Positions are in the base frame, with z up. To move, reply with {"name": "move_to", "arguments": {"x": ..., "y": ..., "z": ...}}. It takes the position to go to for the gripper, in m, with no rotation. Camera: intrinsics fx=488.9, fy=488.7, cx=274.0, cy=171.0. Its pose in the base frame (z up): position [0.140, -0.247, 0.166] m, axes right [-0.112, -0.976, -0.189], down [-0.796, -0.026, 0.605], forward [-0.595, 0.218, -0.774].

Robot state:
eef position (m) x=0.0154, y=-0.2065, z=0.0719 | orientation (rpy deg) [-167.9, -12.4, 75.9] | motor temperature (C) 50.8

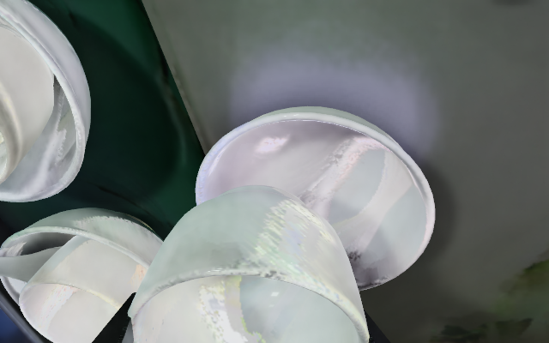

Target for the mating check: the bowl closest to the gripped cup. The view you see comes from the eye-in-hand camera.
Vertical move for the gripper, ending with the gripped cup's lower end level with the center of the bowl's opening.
{"name": "move_to", "arguments": {"x": 0.0154, "y": -0.2065, "z": 0.0662}}

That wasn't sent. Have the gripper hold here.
{"name": "move_to", "arguments": {"x": 0.0154, "y": -0.2065, "z": 0.0719}}
